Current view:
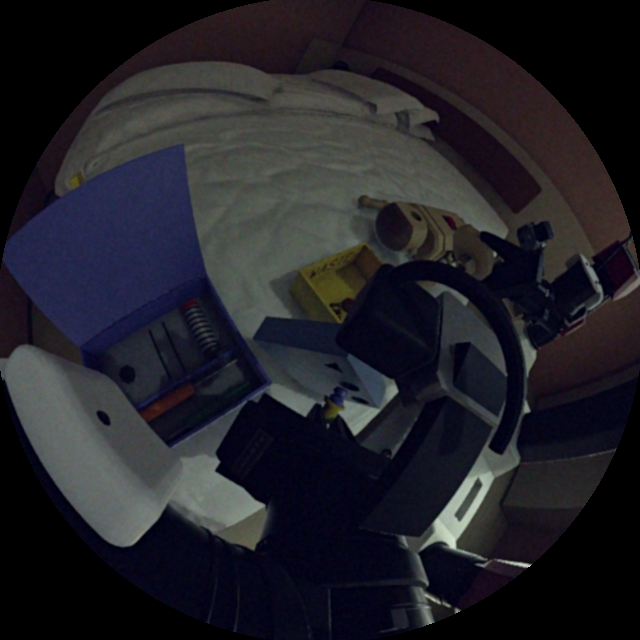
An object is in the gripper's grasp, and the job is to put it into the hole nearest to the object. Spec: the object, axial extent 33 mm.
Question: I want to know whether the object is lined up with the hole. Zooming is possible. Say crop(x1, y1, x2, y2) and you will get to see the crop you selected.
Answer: crop(320, 360, 420, 460)
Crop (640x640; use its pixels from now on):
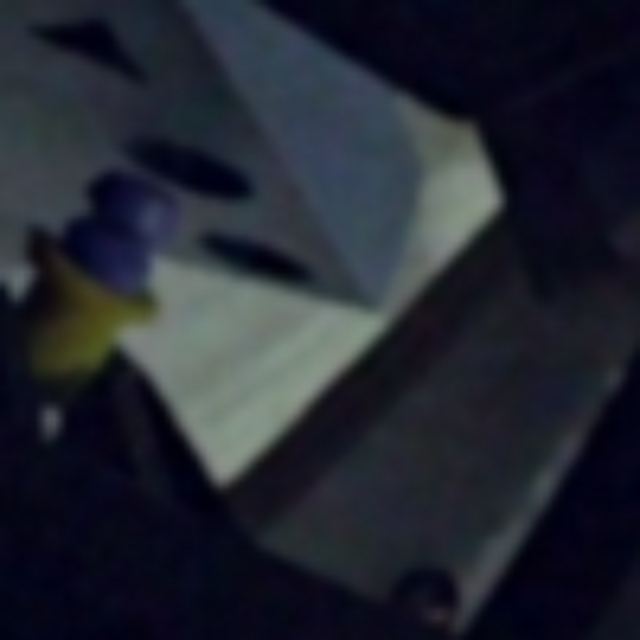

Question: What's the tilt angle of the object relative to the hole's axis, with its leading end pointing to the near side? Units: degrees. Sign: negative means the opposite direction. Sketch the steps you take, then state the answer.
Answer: If it were straight, the object would be seen about 75° from end-on
It's seen about 99° from end-on
Its back end leans 99 - 75 = 24° to the far side, so its leading end points to the near side
Answer: 24

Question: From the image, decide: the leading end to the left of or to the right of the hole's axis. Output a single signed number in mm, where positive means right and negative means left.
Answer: -4.1

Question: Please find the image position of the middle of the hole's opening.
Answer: (185, 169)

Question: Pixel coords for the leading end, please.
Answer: (146, 186)

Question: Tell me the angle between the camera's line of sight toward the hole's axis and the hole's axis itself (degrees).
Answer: 74°
